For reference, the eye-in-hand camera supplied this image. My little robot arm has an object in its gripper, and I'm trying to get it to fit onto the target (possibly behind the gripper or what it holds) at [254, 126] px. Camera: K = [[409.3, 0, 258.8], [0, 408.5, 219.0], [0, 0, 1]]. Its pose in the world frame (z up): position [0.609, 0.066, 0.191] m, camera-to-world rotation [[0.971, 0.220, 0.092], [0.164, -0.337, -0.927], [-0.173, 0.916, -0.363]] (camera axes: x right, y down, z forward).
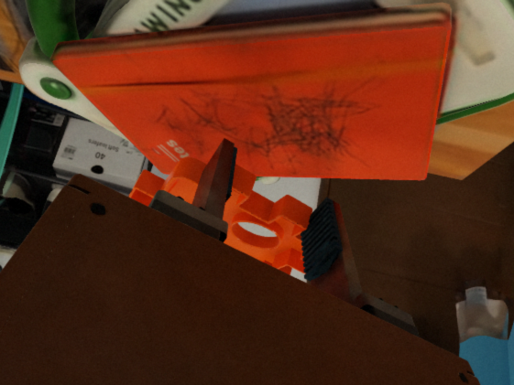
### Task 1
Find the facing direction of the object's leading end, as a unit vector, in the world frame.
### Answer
[0.14, -0.11, -0.98]
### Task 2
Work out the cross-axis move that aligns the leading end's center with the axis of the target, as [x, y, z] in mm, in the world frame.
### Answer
[1.5, 28.8, 0.0]
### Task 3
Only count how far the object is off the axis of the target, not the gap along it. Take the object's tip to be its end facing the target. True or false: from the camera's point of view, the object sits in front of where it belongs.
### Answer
False
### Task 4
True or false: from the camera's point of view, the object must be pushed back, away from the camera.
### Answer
False
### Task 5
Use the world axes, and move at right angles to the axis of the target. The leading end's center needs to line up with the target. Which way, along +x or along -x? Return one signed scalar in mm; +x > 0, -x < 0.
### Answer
1.5
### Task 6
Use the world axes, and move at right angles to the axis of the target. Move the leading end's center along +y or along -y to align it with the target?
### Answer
+y
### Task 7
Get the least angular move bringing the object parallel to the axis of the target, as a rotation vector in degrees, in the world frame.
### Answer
[6, 8, 0]
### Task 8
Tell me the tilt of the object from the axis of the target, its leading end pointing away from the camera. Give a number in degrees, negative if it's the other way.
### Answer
6
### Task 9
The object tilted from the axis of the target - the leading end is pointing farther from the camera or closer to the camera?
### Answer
farther
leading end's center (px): (230, 220)
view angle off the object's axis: 63 deg
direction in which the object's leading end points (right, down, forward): [0.28, -0.84, 0.47]
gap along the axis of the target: 55.1 mm
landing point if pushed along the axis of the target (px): (246, 148)
